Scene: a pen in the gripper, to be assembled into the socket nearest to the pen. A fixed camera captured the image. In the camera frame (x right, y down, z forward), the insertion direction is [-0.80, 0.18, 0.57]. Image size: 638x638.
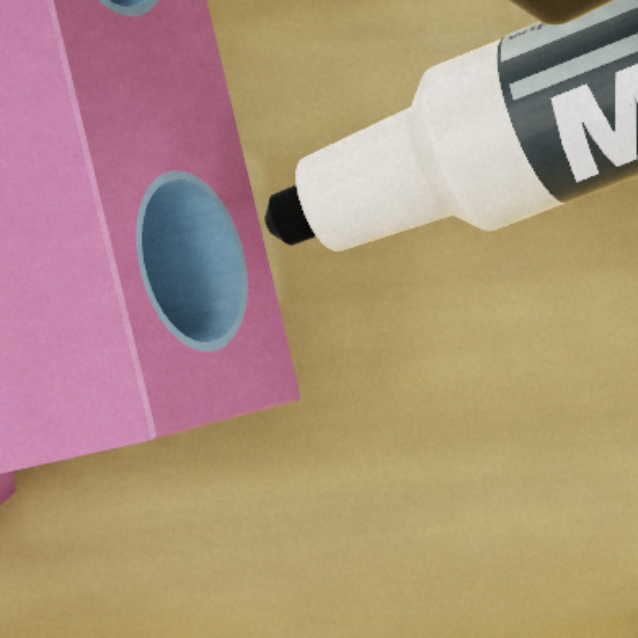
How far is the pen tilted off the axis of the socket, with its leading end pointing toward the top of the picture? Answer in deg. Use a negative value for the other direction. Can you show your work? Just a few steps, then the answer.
Leading end at (270, 224)
30 mm back along its center line: (526, 124)
If it were straight, that would be at (511, 162)
The difference has a component of 33.7 px toward the top of the picture
At about 9.86 px/mm, that's 33.7 / 9.86 = 3.4 mm
Its rear end leans asin(3.4 / 30) = 7° that way, so its leading end points toward the bottom of the picture
So: -7

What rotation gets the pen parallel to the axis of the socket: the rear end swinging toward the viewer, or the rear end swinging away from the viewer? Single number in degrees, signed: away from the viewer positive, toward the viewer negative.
-13

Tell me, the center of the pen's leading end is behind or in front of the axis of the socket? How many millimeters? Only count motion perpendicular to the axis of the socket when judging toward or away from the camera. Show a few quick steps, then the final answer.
Leading end at (270, 224), socket at (192, 260)
Gap along the axis ≈ 13.5 mm
Pushed straight in, it lands at (168, 250)
Its miss has a component of 21.2 px toward the viewer
Scale that way ≈ 5.27 px/mm
Offset = 21.2 / 5.27 = 4.0 mm
So: 4.0 mm in front

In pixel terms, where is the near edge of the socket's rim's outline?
(146, 273)

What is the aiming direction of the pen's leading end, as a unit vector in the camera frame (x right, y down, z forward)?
[-0.87, 0.32, 0.37]

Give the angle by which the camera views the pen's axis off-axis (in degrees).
70

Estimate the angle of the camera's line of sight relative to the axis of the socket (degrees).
55
